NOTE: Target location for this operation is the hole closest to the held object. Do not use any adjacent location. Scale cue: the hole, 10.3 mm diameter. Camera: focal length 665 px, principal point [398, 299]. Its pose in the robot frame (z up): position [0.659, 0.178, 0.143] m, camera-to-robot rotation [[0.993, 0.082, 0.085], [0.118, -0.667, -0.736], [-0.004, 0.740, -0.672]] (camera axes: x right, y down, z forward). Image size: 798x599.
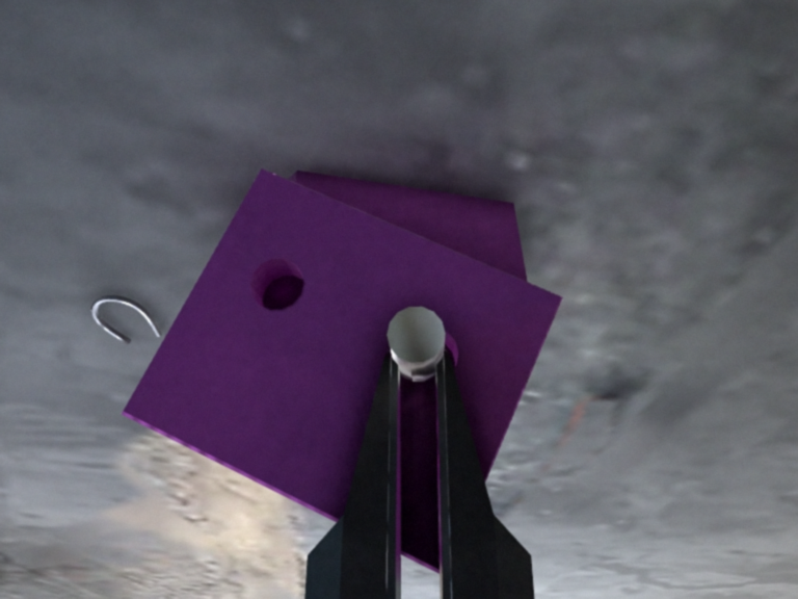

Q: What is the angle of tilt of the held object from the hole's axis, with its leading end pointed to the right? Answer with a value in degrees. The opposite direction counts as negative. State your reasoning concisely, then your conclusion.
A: Leading end at [417, 356]
10 mm back along its center line: [416, 344]
If it were straight, that would be at [418, 345]
The difference has a component of 1.1 px to the left
At about 6.02 px/mm, that's 1.1 / 6.02 = 0.2 mm
Its rear end leans asin(0.2 / 10) = 1° that way, so its leading end points to the right
Answer: 1
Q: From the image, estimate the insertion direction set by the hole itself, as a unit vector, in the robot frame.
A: [0.13, -0.89, -0.45]
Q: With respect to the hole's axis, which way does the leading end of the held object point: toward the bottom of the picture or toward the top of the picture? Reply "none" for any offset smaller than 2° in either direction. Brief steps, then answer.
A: Leading end at [417, 356]
10 mm back along its center line: [416, 344]
If it were straight, that would be at [418, 345]
The difference has a component of 0.4 px toward the top of the picture
At about 5.91 px/mm, that's 0.4 / 5.91 = 0.1 mm
Its rear end leans asin(0.1 / 10) = 1° that way, so its leading end points toward the bottom of the picture
Answer: none
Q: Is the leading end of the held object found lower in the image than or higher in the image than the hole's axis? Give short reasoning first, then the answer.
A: Leading end at [417, 356], hole at [430, 353]
Gap along the axis ≈ 1.6 mm
Pushed straight in, it lands at [417, 358]
Its miss has a component of 4.7 px toward the bottom of the picture
Scale that way ≈ 5.39 px/mm
Offset = 4.7 / 5.39 = 0.9 mm
Answer: lower
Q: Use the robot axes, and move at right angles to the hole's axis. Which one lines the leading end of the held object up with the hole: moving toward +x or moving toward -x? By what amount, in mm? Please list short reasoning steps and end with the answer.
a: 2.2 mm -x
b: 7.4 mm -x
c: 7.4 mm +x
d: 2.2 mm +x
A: Move to the right ≈ 2.3 mm, along [0.99, 0.14, 0.01]
Move toward the bottom of the picture ≈ -0.9 mm, along [0.06, -0.44, 0.90]
x: 2.3 × 0.99 + -0.9 × 0.06 = 2.2 mm
Answer: d
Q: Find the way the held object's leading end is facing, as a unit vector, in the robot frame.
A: [0.15, -0.89, -0.44]
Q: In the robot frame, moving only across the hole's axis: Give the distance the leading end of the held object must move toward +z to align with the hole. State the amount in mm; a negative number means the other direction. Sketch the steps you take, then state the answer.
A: Move to the right ≈ 2.3 mm, along [0.99, 0.14, 0.01]
Move toward the bottom of the picture ≈ -0.9 mm, along [0.06, -0.44, 0.90]
z: 2.3 × 0.01 + -0.9 × 0.9 = -0.8 mm
Answer: -0.8
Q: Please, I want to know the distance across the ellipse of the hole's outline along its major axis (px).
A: 57 px
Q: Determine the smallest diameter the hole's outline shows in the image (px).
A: 54 px
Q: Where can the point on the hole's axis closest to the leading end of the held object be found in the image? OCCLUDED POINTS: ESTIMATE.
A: [430, 351]
